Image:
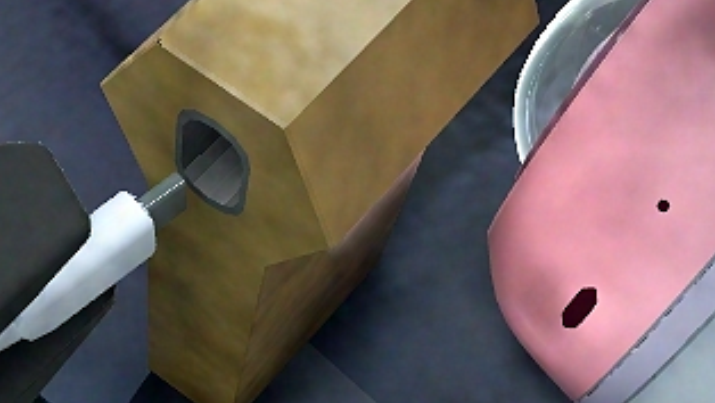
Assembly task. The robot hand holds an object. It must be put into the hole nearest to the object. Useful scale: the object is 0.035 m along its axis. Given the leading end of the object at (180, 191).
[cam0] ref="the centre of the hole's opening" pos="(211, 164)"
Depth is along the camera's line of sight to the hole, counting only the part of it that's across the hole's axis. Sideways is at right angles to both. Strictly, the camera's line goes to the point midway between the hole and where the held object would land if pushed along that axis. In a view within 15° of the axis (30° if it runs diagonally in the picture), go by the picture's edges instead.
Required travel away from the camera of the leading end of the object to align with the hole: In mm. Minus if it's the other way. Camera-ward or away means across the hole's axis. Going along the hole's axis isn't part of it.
-5.7

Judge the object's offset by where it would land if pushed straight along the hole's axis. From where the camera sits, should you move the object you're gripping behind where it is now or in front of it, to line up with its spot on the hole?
In front

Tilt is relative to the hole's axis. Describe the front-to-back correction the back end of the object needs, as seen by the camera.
Leaning toward the camera

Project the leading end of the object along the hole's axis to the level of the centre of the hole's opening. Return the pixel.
(194, 177)

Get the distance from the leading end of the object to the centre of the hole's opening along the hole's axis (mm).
2.9

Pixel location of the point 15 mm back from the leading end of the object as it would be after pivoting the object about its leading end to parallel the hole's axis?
(102, 269)

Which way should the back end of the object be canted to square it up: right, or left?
It should be canted right.

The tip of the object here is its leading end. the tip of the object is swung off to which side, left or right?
right

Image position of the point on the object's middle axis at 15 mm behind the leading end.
(88, 260)

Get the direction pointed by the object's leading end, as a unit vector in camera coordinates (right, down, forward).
[0.78, -0.60, 0.19]

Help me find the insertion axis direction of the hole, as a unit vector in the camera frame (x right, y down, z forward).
[0.66, -0.68, 0.33]
